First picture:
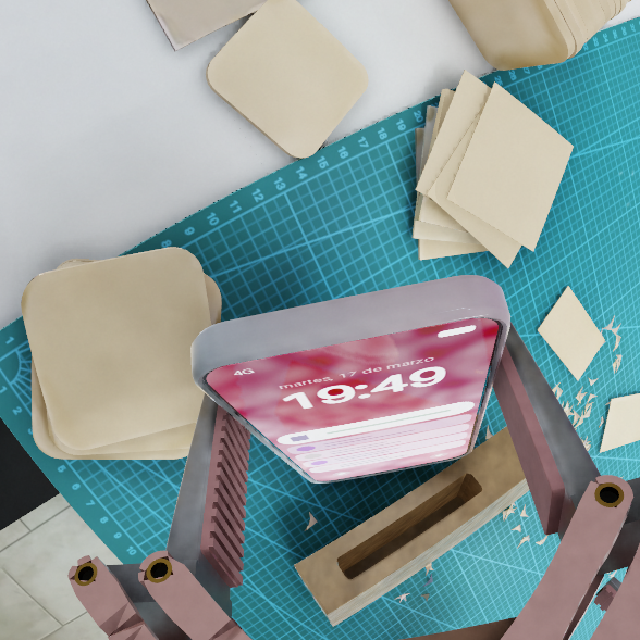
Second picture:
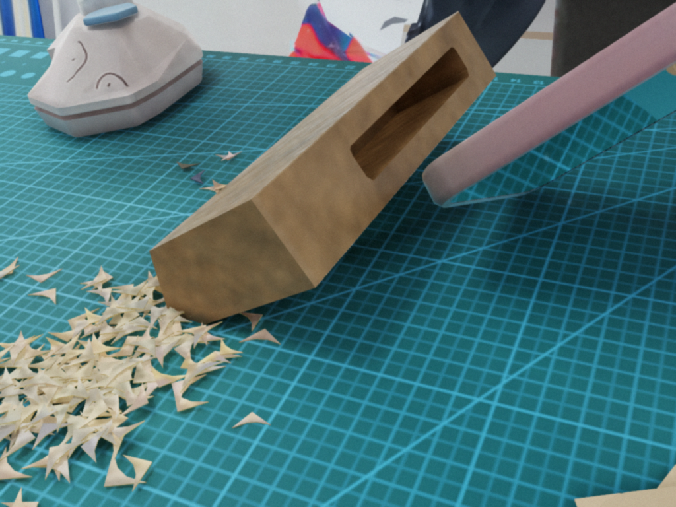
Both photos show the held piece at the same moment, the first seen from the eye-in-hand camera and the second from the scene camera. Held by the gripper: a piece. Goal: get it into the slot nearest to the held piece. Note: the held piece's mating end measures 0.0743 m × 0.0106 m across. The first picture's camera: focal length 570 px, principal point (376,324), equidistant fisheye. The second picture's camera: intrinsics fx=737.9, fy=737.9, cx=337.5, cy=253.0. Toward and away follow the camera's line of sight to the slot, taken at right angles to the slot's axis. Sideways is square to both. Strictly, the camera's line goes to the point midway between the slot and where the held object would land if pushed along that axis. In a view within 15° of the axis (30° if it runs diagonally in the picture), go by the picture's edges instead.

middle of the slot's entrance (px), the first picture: (411,525)
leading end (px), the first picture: (390,461)
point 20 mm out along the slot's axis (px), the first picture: (415,511)
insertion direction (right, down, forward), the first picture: [-0.02, 0.60, 0.80]
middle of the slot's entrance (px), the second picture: (416,107)
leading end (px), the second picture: (474,188)
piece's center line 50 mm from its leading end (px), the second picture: (625,97)
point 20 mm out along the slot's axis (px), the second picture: (468,80)
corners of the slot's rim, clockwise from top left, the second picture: (347,148), (453,45), (470,74), (371,183)
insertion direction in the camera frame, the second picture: [-0.67, 0.25, 0.70]
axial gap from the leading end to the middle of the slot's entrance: 7.5 mm
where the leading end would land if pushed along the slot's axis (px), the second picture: (454,195)
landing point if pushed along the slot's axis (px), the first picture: (389,467)
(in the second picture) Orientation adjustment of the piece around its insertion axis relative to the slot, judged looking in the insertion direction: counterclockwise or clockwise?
counterclockwise
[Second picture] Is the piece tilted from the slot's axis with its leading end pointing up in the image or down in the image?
down
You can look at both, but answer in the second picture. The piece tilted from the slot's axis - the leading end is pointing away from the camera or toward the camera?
toward
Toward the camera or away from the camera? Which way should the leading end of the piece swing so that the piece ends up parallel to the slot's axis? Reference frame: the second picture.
away
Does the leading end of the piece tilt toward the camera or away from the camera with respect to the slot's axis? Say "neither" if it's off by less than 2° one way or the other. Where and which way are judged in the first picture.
away
